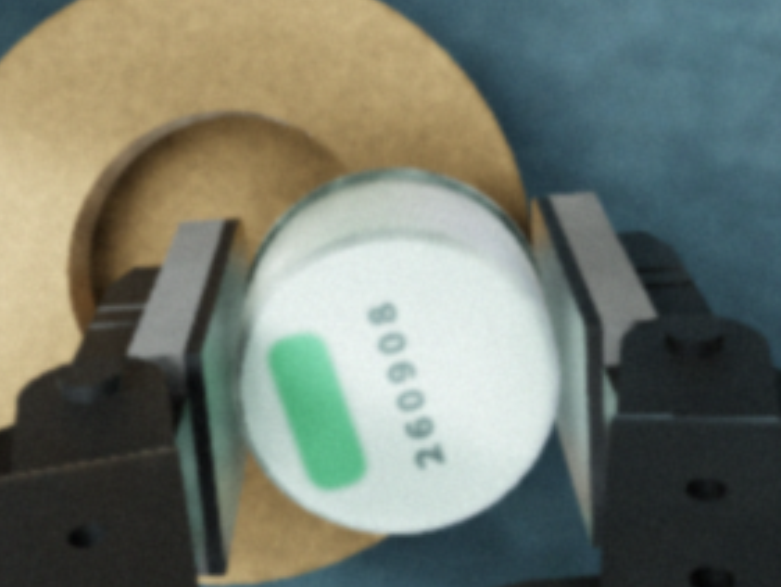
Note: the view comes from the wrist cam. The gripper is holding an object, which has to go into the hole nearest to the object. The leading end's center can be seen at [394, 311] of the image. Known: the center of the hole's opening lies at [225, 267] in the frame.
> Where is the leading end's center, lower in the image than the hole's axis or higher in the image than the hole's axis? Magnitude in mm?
Lower, 4.5 mm

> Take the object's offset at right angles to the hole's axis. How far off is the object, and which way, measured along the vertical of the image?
4.5 mm toward the bottom

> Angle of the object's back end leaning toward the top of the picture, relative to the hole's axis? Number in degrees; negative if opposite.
-17

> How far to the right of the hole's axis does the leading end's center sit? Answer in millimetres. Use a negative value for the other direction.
19.8
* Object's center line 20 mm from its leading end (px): [397, 388]
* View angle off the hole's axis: 7 degrees
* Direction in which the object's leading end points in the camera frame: [-0.02, -0.21, 0.98]

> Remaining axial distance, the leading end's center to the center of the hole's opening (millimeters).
Unclear from nearly end-on: roughly 5 to 22 mm. A look from the side would help.
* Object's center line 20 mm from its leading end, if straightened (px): [396, 329]
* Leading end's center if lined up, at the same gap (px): [218, 270]
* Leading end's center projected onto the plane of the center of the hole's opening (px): [393, 306]
